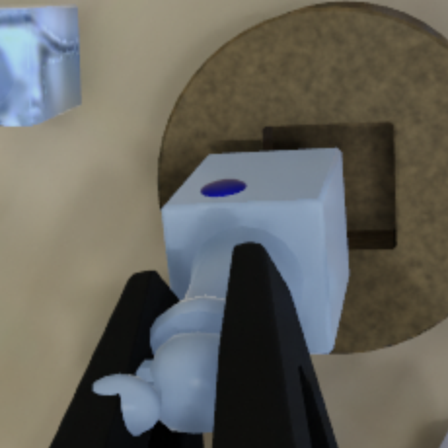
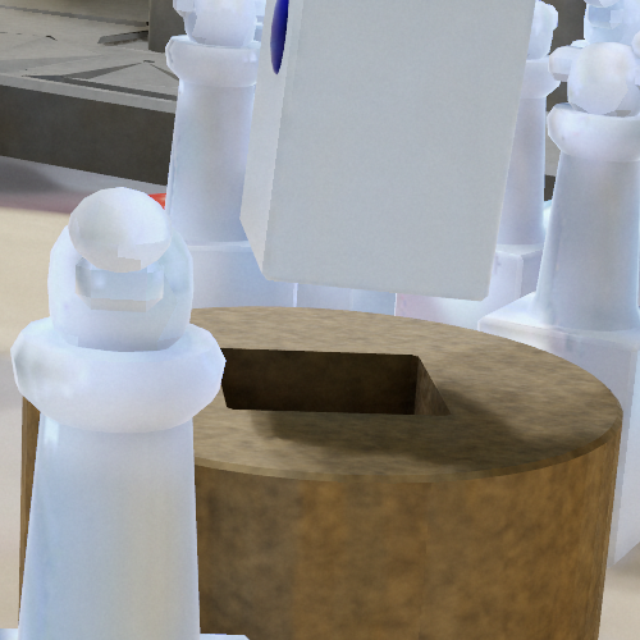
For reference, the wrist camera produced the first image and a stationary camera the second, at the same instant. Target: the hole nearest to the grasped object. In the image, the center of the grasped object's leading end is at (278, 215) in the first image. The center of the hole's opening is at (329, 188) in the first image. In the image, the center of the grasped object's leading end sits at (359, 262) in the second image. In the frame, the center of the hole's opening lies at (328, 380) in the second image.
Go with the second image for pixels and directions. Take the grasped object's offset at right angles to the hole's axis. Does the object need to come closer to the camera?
No.
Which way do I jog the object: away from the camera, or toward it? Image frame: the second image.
away
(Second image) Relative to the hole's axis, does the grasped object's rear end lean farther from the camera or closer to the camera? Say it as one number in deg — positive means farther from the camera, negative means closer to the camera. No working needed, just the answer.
-1.1
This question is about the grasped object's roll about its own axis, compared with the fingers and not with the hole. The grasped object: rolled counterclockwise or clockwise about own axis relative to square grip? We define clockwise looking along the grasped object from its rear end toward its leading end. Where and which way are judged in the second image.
Clockwise
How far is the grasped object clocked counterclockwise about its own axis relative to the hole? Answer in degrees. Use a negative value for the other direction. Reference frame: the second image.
+1.4
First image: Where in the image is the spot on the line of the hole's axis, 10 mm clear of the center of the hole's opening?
(325, 199)
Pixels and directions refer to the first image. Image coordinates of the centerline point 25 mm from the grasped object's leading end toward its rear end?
(255, 262)
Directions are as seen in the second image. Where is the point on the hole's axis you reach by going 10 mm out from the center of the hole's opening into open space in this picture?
(333, 295)
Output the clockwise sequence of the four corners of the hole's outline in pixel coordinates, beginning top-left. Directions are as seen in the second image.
(212, 347), (417, 354), (452, 415), (227, 409)
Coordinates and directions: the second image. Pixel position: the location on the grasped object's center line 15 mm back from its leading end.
(378, 126)
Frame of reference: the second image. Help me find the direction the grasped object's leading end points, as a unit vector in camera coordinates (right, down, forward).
[-0.16, 0.93, 0.33]
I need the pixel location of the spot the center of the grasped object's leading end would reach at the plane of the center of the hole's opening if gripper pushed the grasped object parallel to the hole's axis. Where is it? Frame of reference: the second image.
(349, 401)
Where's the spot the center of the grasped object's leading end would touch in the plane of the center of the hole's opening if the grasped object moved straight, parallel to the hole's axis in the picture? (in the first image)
(287, 196)
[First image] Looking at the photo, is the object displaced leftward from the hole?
Yes
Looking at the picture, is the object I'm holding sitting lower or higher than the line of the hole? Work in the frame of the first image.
lower
